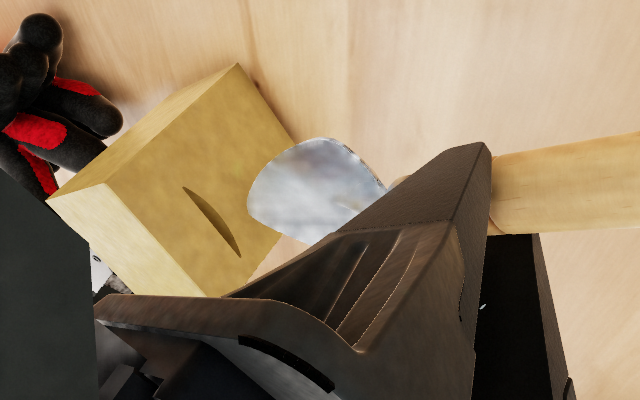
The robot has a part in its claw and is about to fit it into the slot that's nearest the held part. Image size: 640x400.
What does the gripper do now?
Swing the part's tail end 6° further from the camera, pivoting on its leading end. Shift the part 7 mm further from the camera. Then guide it straight in.
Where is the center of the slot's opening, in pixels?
(216, 220)
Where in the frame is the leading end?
(250, 213)
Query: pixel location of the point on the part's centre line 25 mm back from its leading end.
(290, 209)
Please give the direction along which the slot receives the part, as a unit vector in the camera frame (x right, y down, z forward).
[-0.70, 0.11, 0.71]
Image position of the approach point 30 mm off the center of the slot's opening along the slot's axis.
(261, 213)
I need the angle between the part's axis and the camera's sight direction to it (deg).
31
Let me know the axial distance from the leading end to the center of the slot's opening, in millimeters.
32
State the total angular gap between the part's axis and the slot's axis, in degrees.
6
